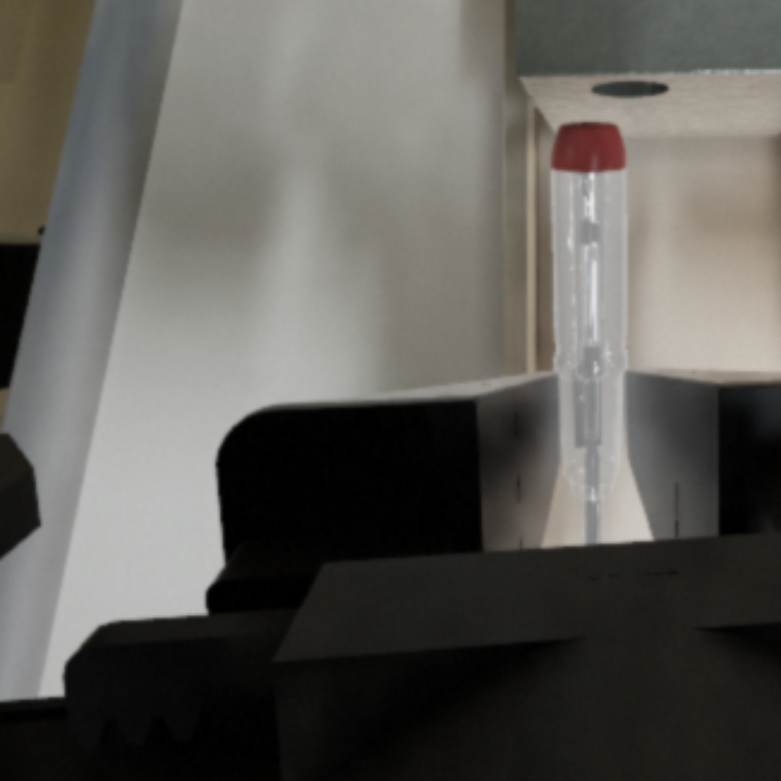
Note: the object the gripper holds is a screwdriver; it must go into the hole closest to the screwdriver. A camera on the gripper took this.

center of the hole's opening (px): x=630, y=89
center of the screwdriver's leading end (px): x=588, y=124
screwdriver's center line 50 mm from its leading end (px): x=591, y=364
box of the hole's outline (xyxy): [590, 80, 669, 97]
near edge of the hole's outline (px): x=631, y=80
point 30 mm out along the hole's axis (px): x=632, y=234
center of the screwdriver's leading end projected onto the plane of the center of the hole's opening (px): x=587, y=84
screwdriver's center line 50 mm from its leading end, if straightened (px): x=591, y=381

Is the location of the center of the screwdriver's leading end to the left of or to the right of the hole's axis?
left

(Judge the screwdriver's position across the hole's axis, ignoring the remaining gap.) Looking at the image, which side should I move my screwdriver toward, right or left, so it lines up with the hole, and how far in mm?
Right, 8.6 mm

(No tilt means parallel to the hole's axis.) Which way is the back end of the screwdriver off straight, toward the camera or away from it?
Away from the camera, by 13°.

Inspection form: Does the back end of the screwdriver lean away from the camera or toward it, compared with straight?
The back end leans 13° away from the camera.

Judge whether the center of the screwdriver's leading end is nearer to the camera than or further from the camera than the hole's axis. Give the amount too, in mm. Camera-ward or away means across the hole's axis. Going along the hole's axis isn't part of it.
Unclear from this view: somewhere between 8.0 mm nearer and 2.0 mm further. I'd look again from closer, or from another side.
